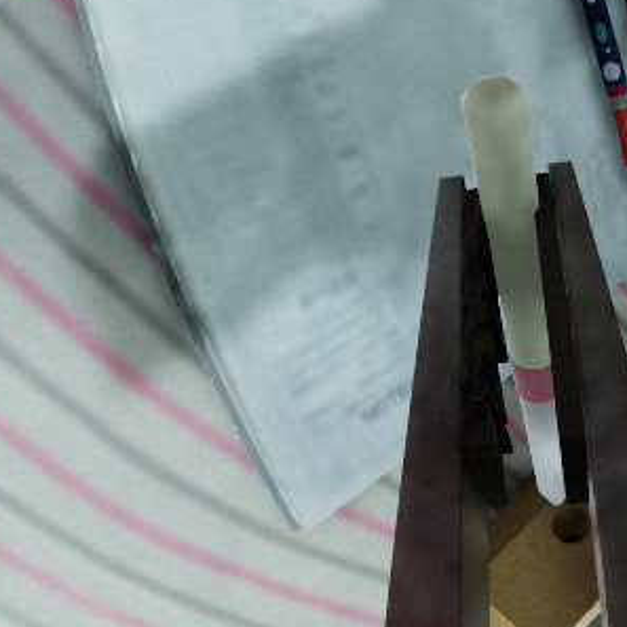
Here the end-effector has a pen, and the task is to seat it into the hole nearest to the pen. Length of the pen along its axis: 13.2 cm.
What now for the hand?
Swing the pen's back end 6.6° down in the image, pivoting on its leading end. Shift the pen 3.7 mm right and 5.6 mm down in the image. Then slide it straight in.
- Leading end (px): (557, 500)
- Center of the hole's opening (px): (571, 525)
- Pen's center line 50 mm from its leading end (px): (543, 413)
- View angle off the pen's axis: 22.9°

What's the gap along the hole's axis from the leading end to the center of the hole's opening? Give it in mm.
Hard to tell when looking along the axis: roughly 0 to 16 mm. A side view would help.
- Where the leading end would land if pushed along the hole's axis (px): (557, 508)
